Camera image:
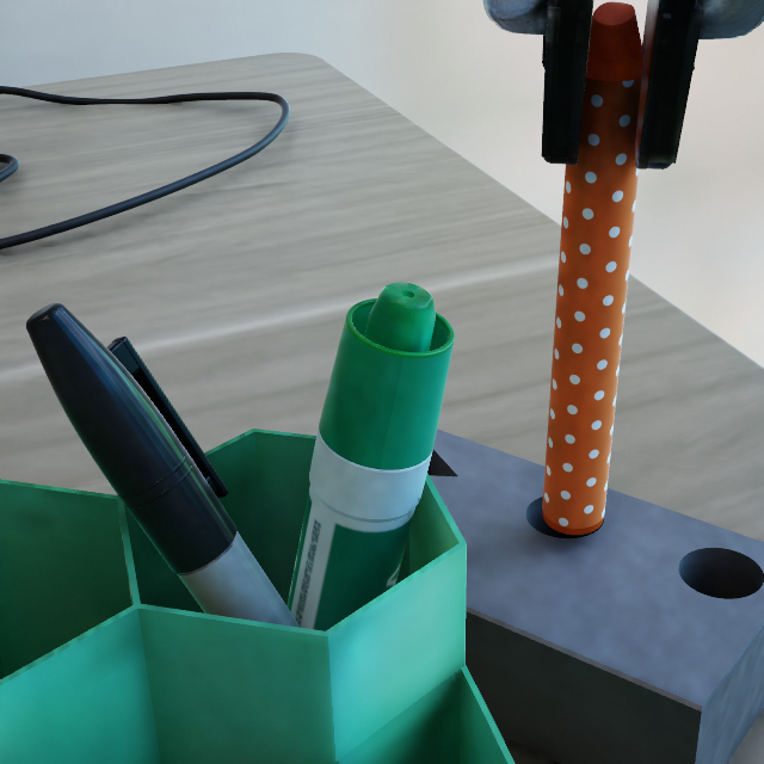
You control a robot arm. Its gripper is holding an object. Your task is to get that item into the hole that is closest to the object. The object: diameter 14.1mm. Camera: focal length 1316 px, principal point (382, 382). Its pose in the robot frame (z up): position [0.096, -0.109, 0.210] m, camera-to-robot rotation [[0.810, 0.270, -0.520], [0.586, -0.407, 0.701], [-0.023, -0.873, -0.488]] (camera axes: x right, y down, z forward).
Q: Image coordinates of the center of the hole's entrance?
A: (564, 515)
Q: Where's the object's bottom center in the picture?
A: (572, 517)
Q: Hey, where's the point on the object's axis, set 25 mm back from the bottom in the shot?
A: (580, 428)
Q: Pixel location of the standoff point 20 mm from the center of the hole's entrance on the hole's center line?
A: (568, 442)
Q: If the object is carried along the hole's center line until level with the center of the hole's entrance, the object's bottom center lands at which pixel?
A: (572, 528)
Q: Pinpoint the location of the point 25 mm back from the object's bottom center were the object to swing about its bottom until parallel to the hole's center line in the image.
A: (578, 424)
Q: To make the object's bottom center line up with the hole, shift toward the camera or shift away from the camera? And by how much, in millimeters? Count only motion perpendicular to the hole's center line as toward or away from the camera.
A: 5.1 mm away
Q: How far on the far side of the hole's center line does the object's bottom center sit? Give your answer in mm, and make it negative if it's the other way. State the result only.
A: -5.1
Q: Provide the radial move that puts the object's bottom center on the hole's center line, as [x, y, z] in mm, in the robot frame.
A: [-3.9, 3.7, 0.0]
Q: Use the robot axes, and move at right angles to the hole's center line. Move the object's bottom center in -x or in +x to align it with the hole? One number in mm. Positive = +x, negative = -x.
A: -3.9
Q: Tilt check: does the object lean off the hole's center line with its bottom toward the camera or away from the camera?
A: Away
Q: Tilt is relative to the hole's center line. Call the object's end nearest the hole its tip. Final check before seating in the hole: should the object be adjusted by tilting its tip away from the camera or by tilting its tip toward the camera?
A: It should be adjusted by tilting its tip 3.6° toward the camera.
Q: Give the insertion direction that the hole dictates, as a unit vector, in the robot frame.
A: [0.00, 0.00, -1.00]
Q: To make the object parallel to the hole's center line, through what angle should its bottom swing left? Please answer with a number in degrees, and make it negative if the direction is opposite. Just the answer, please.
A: -1.1
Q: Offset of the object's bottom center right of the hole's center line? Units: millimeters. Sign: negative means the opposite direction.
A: 1.8
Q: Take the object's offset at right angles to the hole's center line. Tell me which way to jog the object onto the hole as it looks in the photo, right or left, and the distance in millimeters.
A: Left, 1.8 millimeters
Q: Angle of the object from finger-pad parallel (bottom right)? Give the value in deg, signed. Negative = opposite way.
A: 0.8
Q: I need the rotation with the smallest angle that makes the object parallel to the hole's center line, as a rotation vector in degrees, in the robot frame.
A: [-3, -3, 0]
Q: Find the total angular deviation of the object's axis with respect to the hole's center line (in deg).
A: 3.8
